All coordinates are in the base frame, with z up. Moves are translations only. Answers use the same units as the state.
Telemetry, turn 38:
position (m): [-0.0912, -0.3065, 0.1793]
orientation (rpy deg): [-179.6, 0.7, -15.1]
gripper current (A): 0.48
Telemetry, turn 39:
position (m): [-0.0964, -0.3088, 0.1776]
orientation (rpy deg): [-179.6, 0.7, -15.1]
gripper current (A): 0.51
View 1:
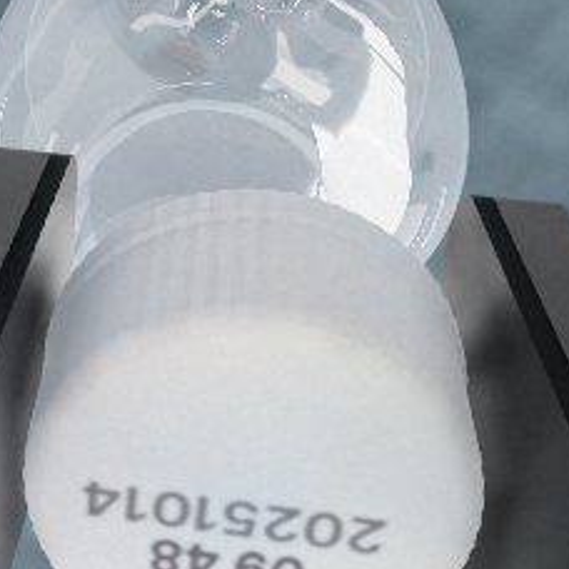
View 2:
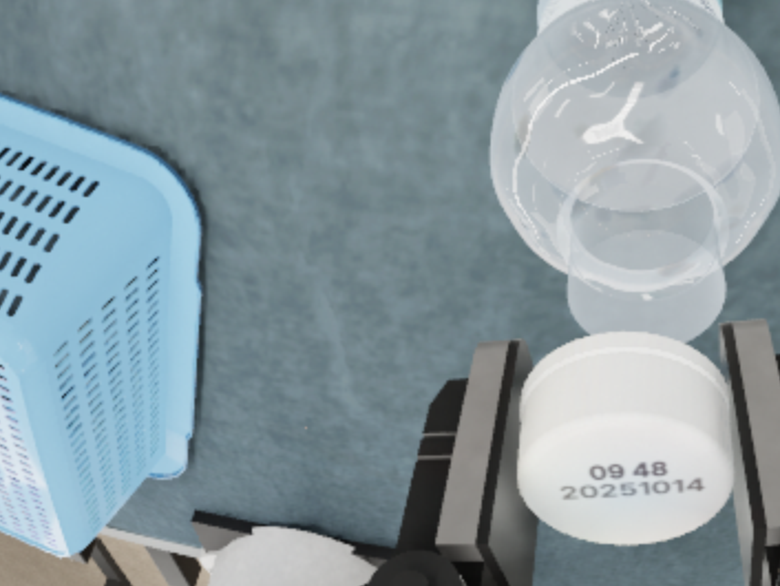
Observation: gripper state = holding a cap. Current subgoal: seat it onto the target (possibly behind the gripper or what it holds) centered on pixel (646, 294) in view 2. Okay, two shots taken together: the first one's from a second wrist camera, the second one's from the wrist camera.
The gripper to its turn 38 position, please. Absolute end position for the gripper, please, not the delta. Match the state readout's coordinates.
[-0.0912, -0.3065, 0.1793]
